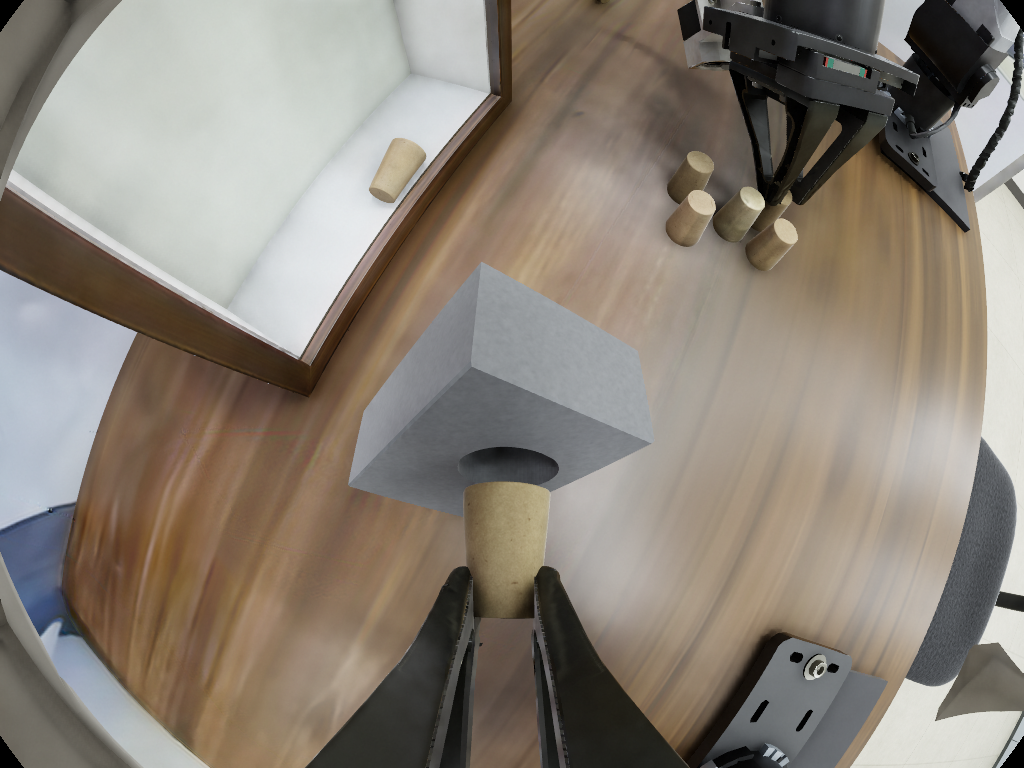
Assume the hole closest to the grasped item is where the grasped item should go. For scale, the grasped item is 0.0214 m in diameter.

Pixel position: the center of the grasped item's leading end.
(506, 493)

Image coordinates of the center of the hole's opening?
(507, 469)

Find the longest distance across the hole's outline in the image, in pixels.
101 px

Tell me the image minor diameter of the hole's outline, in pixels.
41 px

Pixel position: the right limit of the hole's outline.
(558, 470)

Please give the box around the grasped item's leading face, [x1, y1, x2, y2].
[463, 480, 550, 503]

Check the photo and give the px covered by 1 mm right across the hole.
3.9

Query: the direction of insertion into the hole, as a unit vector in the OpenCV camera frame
[0.02, -0.81, 0.58]

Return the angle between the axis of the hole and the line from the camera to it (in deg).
66°

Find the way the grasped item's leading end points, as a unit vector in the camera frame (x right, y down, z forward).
[0.02, -0.87, 0.49]

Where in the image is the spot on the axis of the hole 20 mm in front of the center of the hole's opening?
(506, 544)

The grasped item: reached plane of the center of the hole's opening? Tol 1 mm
No

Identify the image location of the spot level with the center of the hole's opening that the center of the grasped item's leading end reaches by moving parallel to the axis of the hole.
(507, 464)

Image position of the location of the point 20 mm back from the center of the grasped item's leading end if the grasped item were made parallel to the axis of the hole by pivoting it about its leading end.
(504, 573)

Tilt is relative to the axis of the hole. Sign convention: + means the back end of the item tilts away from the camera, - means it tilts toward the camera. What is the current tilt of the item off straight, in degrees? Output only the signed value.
+6

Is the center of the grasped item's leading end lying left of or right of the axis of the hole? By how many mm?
Left, 0.2 mm

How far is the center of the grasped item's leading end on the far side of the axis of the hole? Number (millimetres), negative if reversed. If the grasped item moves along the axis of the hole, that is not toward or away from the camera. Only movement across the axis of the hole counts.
-3.1
